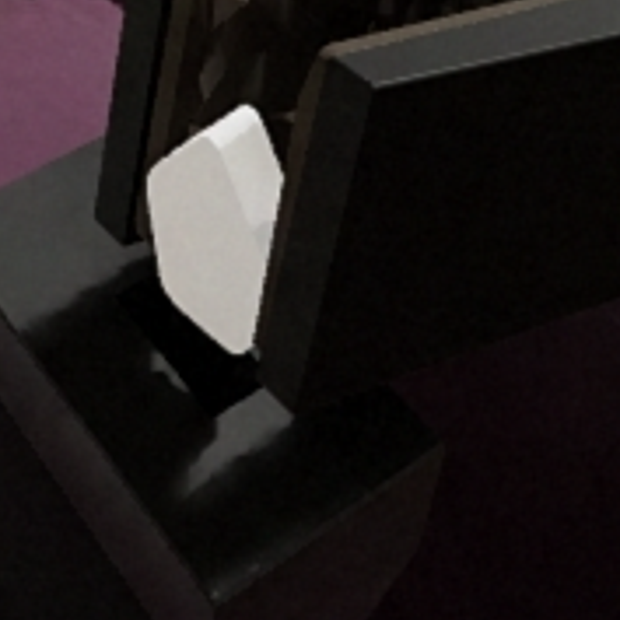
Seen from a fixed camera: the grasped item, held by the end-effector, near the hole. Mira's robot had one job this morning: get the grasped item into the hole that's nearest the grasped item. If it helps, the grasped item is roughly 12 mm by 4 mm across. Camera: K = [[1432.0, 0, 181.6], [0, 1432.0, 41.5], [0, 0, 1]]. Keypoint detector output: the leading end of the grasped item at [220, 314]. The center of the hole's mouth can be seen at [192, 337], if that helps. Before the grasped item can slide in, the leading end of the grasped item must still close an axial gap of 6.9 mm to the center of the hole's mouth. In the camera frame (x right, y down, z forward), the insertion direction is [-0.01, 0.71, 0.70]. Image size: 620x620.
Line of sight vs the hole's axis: 34°
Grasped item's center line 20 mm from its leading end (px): [227, 134]
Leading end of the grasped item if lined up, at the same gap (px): [193, 287]
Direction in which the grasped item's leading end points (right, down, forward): [0.00, 0.73, 0.68]
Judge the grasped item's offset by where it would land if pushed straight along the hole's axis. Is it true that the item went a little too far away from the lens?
No
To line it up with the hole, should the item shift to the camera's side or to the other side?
the other side
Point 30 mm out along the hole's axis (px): [200, 81]
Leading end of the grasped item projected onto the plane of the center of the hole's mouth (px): [218, 363]
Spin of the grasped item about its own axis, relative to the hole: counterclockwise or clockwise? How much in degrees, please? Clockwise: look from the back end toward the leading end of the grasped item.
Counterclockwise, 10°
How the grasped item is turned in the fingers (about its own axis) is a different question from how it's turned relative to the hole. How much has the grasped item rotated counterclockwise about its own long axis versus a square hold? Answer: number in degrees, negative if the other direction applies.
+9
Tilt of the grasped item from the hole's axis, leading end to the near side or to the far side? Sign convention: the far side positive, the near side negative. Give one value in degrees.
-2
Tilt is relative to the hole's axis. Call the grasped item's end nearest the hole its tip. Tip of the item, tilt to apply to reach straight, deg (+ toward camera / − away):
-2°
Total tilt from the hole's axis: 2°
